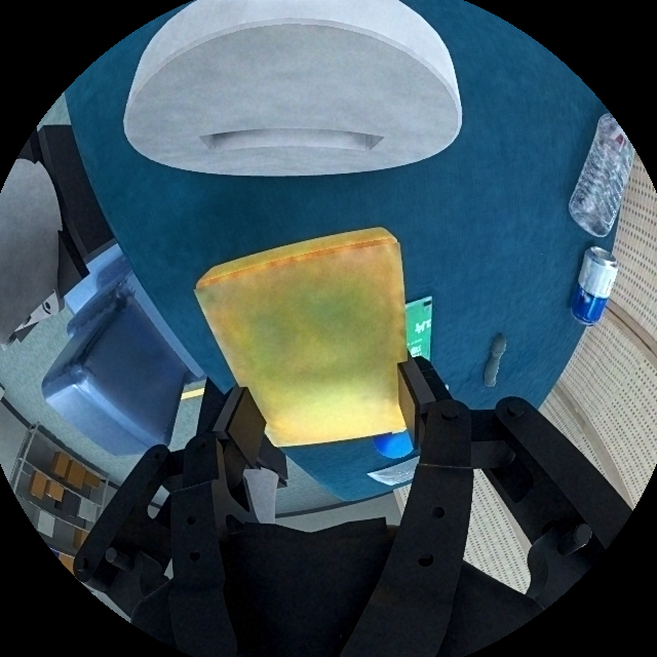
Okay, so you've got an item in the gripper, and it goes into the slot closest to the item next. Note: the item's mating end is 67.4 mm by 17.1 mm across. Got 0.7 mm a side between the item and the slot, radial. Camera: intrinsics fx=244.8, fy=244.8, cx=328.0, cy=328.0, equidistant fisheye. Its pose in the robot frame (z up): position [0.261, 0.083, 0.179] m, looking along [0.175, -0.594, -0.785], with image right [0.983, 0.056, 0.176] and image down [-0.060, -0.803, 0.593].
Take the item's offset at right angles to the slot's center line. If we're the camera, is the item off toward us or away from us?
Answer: toward us
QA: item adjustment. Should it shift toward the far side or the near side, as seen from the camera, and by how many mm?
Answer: Far side, 15.4 mm
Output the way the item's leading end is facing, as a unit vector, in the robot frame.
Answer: [-0.24, 0.96, -0.12]
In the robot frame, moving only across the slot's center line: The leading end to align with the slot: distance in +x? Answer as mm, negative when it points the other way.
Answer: +1.4
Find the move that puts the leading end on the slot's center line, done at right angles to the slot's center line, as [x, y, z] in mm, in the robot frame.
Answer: [1.4, -4.3, -14.7]
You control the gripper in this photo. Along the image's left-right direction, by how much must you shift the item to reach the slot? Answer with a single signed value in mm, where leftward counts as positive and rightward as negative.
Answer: -0.9 mm
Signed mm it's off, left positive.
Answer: 0.9 mm
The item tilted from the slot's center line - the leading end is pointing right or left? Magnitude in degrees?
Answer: Left, 14°
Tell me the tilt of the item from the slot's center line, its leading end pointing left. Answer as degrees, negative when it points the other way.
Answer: +14
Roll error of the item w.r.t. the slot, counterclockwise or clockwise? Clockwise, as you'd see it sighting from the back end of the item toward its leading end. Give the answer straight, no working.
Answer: Counterclockwise
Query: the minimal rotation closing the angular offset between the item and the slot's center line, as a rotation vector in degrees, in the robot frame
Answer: [-9, -4, -13]
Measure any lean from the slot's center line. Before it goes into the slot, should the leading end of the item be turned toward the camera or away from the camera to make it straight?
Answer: away
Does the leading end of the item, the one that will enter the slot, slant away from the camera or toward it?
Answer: toward
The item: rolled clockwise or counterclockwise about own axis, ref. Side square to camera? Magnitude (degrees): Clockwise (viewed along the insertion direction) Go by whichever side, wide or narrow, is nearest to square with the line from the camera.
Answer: Counterclockwise, 11°
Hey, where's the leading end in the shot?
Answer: (288,247)
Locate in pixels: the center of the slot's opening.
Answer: (291,137)
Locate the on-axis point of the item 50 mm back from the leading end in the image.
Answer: (321,365)
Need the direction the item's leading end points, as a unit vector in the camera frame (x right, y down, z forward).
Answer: [-0.20, -0.83, -0.52]
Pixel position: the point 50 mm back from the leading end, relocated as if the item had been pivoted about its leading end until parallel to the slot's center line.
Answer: (294,382)
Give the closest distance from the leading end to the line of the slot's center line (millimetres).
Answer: 15.4 mm
